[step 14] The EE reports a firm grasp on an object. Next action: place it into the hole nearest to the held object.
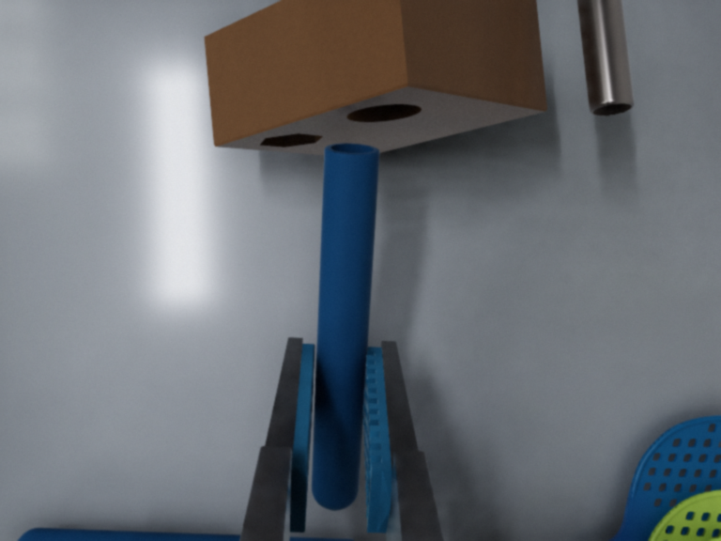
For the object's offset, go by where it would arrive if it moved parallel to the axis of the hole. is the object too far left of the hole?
yes
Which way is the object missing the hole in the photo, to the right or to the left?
It's missing it to the left.
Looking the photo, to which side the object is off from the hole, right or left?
Left
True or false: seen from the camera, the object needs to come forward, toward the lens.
False
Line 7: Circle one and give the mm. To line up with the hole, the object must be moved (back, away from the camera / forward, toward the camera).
Back, away from the camera, 3 mm
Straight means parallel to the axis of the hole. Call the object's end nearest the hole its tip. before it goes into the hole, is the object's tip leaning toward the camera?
yes
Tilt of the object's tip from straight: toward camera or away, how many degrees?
Toward, 21.7°
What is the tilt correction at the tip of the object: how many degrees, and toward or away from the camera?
21.7° away from the camera
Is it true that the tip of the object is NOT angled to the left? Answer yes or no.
yes
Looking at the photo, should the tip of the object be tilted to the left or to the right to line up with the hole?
To the left.
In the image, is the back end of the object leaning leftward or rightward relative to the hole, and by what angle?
Leftward, 8.6°
